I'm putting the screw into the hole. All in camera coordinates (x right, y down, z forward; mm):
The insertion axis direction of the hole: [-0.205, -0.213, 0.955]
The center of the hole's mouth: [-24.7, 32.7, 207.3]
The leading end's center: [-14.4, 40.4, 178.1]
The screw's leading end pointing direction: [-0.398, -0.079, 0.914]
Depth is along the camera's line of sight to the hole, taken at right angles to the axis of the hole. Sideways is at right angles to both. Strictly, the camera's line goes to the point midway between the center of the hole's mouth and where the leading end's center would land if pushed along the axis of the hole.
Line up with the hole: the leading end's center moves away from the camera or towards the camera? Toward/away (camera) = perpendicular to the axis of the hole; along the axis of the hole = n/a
Towards
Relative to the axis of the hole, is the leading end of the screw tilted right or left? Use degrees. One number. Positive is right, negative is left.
-13
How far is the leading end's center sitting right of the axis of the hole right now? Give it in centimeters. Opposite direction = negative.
0.4
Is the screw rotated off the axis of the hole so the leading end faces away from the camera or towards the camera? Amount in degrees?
Away, 4°
